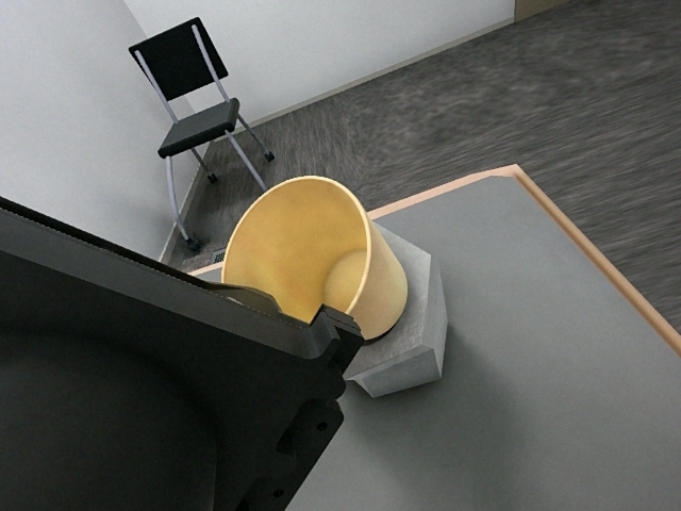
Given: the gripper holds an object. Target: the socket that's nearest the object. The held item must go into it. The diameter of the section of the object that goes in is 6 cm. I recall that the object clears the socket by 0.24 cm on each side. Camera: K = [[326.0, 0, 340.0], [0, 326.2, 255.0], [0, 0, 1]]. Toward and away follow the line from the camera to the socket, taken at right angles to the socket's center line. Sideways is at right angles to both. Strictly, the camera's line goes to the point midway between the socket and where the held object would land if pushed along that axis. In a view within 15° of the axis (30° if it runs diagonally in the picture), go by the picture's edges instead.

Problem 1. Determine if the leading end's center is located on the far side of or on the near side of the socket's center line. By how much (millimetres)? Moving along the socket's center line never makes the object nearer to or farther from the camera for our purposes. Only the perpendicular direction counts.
5.1 mm to the near side

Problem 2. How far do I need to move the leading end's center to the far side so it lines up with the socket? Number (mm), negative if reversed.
5.1

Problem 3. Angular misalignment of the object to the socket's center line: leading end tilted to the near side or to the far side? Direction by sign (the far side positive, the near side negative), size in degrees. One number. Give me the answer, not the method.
-1

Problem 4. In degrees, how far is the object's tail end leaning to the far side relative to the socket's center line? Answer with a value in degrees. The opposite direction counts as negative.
1
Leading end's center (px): (362, 291)
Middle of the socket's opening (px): (355, 293)
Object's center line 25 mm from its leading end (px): (343, 283)
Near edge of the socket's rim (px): (400, 315)
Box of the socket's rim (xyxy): [310, 244, 405, 347]
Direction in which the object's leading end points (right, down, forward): [0.47, 0.28, 0.84]
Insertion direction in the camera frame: [0.45, 0.29, 0.85]
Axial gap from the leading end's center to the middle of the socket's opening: 1.6 mm
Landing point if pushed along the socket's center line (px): (363, 292)
